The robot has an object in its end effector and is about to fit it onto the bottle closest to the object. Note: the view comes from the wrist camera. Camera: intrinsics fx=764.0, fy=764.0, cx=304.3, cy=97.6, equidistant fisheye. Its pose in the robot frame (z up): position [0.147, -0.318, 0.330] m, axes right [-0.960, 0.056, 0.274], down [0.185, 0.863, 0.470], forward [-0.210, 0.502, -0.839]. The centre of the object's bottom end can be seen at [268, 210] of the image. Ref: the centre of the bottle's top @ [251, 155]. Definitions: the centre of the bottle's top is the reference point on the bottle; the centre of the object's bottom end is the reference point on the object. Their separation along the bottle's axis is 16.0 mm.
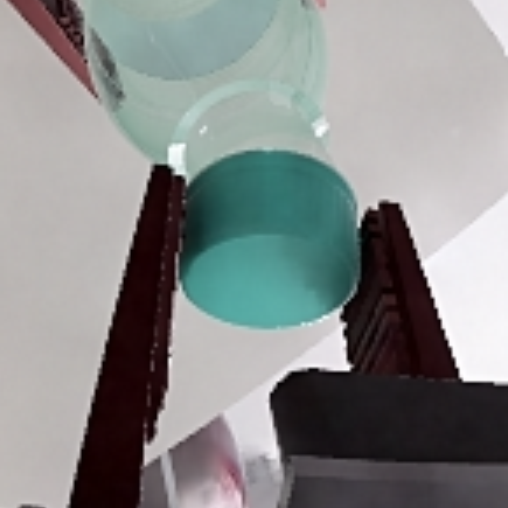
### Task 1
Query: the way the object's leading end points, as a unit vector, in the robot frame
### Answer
[-0.25, -0.19, -0.95]
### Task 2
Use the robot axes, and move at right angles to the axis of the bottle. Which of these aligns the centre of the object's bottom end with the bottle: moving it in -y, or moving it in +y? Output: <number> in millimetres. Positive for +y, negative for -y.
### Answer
-2.3
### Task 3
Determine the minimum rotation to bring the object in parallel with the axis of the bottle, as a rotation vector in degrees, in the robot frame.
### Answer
[11, -15, 0]
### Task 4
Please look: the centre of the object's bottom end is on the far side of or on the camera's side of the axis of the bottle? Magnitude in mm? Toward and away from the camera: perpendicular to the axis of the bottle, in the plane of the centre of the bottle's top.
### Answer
2.2 mm to the far side
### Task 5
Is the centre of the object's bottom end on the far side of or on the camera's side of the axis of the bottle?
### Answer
Far side
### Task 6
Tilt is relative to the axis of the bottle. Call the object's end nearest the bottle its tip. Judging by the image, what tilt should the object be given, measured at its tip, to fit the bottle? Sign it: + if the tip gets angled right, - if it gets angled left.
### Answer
-17°
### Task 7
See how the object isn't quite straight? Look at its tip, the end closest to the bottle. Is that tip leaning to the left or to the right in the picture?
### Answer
Right
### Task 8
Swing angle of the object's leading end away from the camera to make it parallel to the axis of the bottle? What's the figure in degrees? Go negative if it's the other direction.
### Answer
8
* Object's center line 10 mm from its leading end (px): [268, 253]
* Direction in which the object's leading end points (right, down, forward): [-0.03, -0.66, 0.75]
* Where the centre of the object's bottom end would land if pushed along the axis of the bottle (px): [250, 165]
